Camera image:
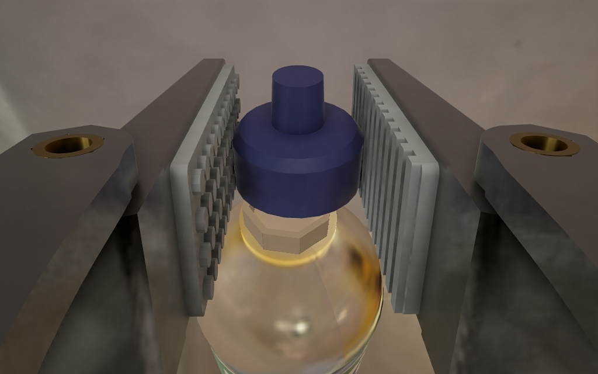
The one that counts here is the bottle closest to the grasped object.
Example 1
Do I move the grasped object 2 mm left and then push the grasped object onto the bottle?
No. Swing the grasped object's back end 16° to the near side, pivoting on its leading end. Then make that move, and guide it straight on.
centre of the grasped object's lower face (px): (297, 177)
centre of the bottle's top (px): (288, 198)
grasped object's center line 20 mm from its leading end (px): (297, 86)
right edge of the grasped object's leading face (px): (359, 177)
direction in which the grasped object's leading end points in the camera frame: [0.00, 0.79, 0.61]
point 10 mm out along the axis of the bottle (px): (288, 170)
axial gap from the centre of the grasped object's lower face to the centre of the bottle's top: 7 mm
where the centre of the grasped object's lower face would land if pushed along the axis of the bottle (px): (297, 198)
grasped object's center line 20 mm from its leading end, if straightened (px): (298, 105)
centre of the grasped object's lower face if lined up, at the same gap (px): (288, 178)
